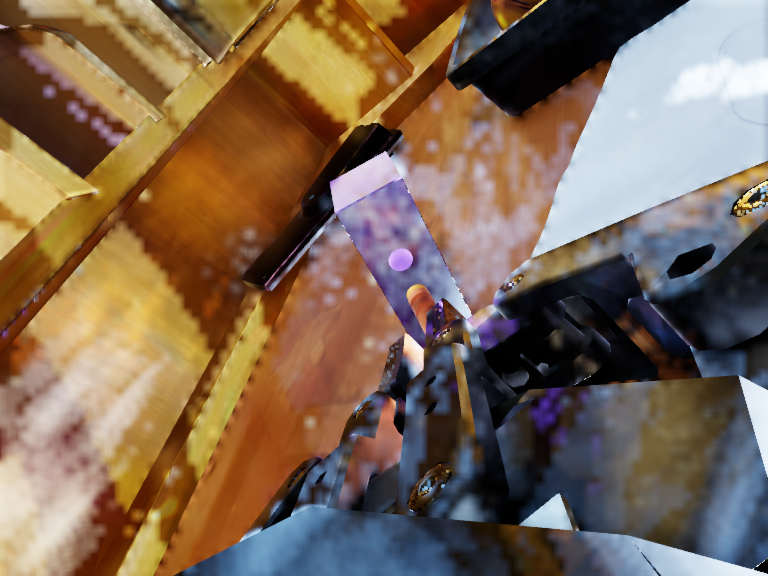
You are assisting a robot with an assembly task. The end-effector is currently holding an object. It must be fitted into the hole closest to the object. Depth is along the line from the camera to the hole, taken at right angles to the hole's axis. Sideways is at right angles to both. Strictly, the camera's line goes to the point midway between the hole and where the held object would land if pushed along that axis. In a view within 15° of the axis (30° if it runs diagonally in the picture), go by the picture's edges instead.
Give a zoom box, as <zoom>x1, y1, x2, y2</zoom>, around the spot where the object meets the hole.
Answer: <zoom>360, 240, 460, 340</zoom>
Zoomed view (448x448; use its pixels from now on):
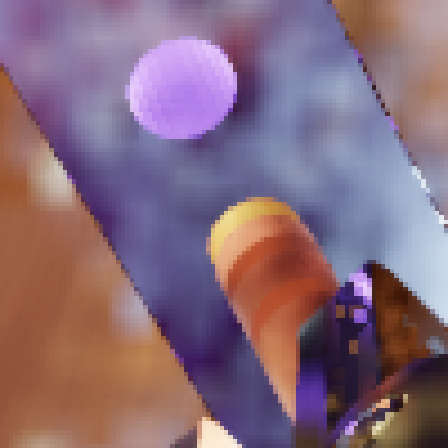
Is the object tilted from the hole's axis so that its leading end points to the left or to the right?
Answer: Left
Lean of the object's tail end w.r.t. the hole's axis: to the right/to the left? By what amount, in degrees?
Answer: Right, 3.9°
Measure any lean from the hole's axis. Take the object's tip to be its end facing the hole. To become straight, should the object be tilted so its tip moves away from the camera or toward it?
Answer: It should be tilted so its tip moves away from the camera.
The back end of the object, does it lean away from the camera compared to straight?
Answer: Yes
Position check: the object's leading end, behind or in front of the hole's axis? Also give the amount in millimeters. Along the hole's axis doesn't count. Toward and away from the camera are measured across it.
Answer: Behind, 7.7 mm
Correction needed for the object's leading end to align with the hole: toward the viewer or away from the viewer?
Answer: Toward
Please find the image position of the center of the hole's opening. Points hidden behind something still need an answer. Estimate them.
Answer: (182, 89)
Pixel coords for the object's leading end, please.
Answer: (253, 237)
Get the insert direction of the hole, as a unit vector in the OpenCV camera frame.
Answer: [-0.14, -0.45, 0.88]
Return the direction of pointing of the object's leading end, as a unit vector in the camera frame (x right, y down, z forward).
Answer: [-0.24, -0.52, 0.82]
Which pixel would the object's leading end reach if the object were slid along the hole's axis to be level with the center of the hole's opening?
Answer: (222, 162)
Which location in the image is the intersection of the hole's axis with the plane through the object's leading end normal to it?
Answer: (211, 161)
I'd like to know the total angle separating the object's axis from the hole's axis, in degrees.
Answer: 8.2°
